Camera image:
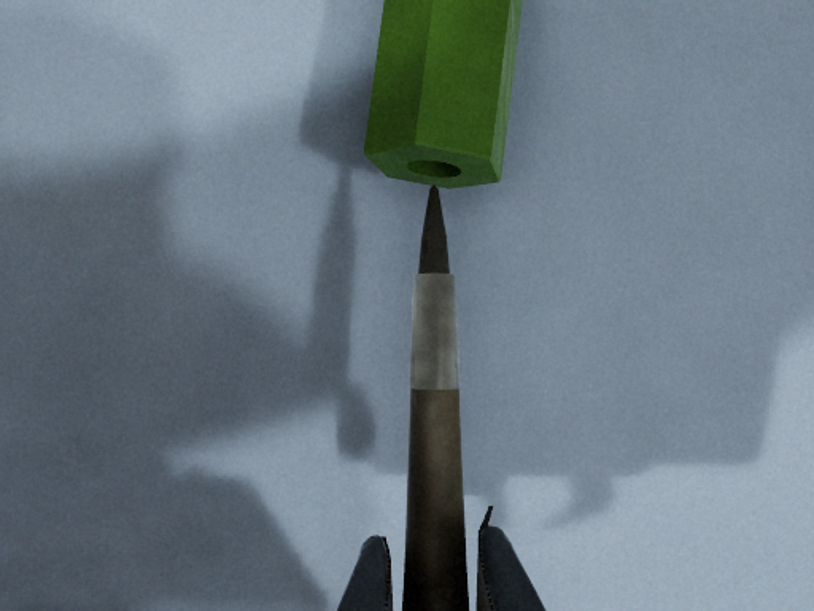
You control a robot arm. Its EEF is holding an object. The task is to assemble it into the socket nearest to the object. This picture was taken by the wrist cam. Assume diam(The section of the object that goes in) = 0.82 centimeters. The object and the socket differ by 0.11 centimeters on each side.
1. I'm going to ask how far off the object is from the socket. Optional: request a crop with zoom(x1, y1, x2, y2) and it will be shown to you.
zoom(320, 60, 580, 320)
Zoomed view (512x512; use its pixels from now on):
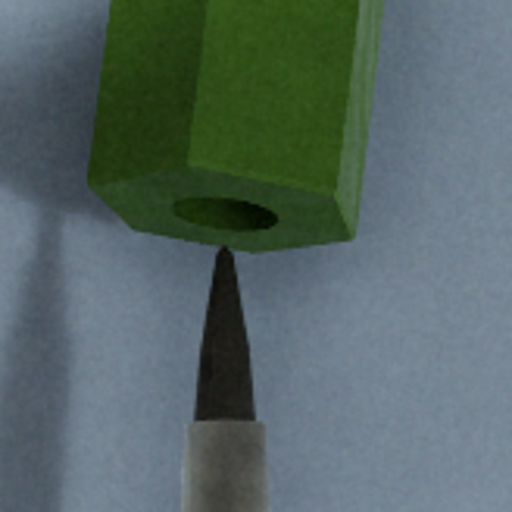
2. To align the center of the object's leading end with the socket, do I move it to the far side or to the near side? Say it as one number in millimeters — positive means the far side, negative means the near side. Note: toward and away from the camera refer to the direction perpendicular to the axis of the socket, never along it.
4
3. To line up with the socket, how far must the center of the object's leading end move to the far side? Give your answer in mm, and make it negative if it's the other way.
4
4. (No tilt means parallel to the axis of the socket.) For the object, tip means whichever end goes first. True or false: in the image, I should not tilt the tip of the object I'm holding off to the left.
True
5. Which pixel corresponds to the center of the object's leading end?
(224, 243)
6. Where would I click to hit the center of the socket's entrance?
(224, 214)
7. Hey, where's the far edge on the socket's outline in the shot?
(222, 230)
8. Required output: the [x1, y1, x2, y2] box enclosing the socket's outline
[171, 196, 278, 231]
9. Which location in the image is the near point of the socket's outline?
(226, 197)
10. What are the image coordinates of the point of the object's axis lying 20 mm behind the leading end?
(225, 459)
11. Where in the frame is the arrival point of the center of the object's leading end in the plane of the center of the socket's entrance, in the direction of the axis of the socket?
(229, 201)
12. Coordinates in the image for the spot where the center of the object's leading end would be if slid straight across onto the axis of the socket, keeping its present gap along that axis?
(219, 255)
